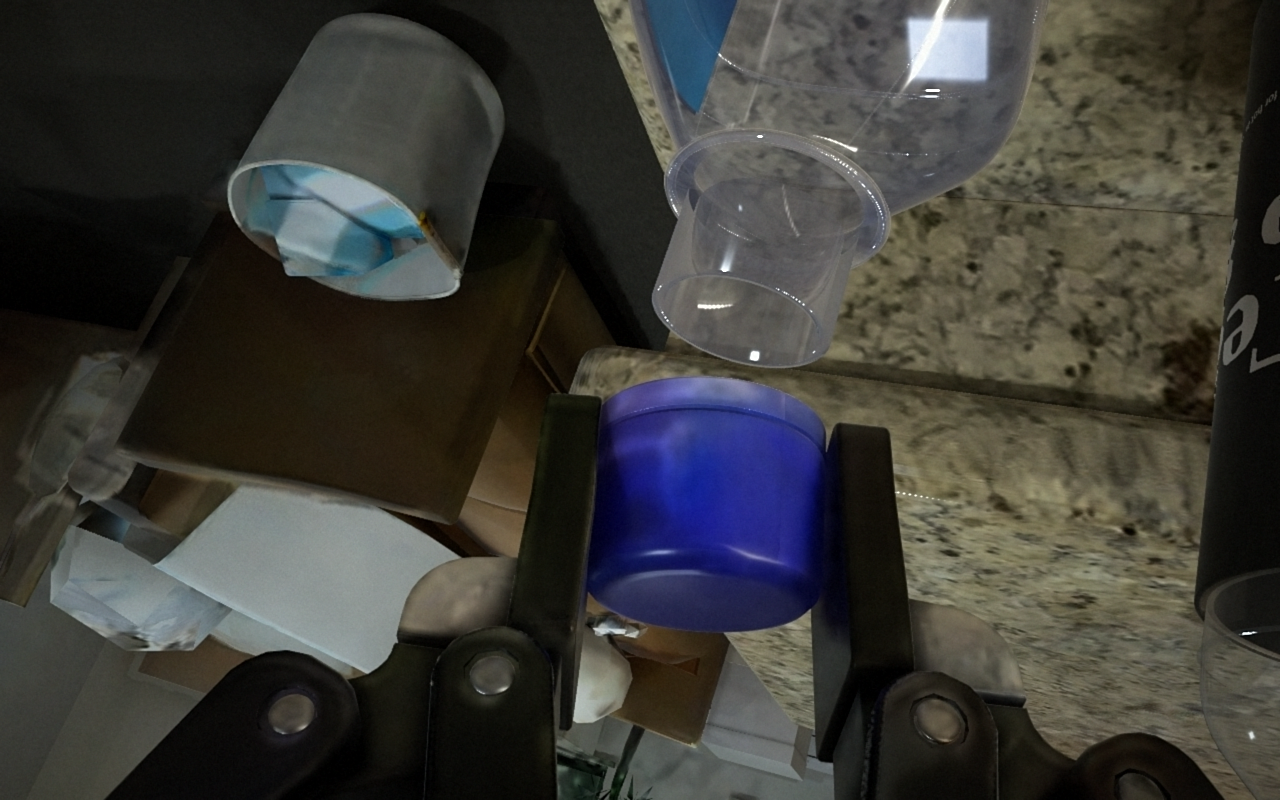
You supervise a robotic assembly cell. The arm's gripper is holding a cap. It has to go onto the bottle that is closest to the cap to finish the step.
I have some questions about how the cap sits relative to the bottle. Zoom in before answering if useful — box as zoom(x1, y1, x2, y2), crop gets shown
zoom(450, 160, 950, 660)
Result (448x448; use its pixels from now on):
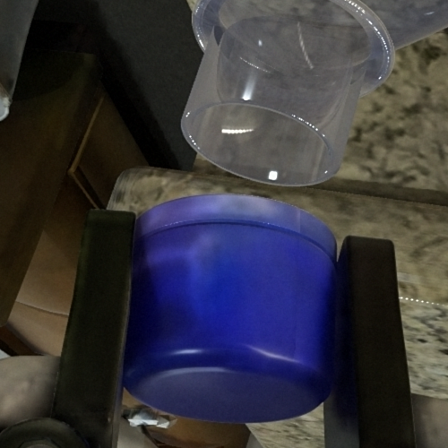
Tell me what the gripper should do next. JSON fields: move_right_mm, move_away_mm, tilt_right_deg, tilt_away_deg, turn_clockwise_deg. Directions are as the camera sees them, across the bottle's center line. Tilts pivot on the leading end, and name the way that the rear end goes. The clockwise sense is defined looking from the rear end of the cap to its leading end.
{"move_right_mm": -0.4, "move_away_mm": -1.8, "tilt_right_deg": -12, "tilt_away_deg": 5, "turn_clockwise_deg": 0}
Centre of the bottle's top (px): x=259, y=144
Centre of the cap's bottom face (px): x=232, y=244
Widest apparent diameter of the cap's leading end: 208 px
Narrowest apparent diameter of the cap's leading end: 93 px
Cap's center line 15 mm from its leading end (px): x=226, y=339
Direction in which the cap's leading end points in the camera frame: [0.08, -0.88, 0.47]
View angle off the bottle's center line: 61.9 deg
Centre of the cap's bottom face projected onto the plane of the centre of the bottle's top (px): x=260, y=150
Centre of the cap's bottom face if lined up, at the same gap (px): x=231, y=238
